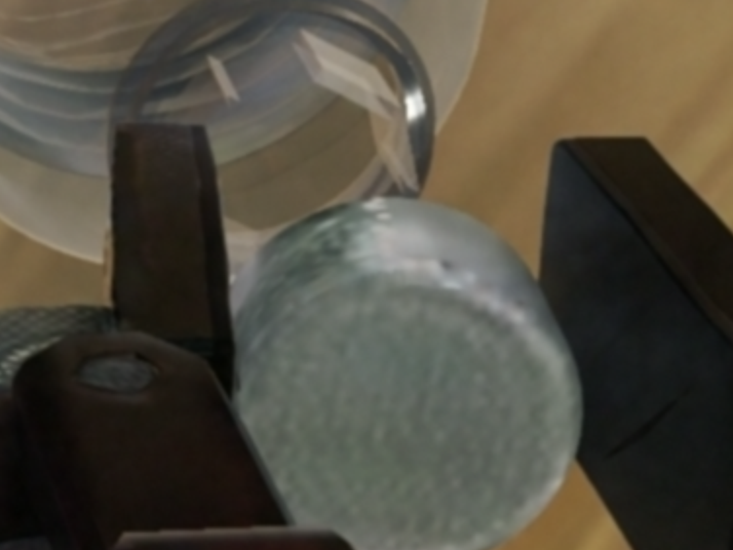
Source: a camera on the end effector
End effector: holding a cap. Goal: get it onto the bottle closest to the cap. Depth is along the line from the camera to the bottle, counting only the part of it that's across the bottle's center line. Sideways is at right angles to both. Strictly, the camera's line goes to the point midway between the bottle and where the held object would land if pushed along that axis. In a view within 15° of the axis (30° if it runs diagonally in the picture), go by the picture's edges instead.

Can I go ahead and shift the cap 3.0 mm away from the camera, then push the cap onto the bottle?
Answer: No. That move goes the wrong way. Swing the cap's rear end 6° right, pivoting on its leading end. Shift the cap 3.0 mm toward the camera. Then push it straight on.
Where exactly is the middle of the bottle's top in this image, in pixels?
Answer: (298, 183)
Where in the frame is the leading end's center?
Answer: (380, 349)
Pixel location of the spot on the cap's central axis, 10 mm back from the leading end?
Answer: (406, 430)
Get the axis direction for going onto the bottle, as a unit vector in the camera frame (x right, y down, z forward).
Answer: [-0.13, -0.32, 0.94]
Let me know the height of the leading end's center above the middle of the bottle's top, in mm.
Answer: 20.9
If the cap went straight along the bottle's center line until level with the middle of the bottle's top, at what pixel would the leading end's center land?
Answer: (309, 212)
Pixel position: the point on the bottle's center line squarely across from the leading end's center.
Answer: (368, 318)
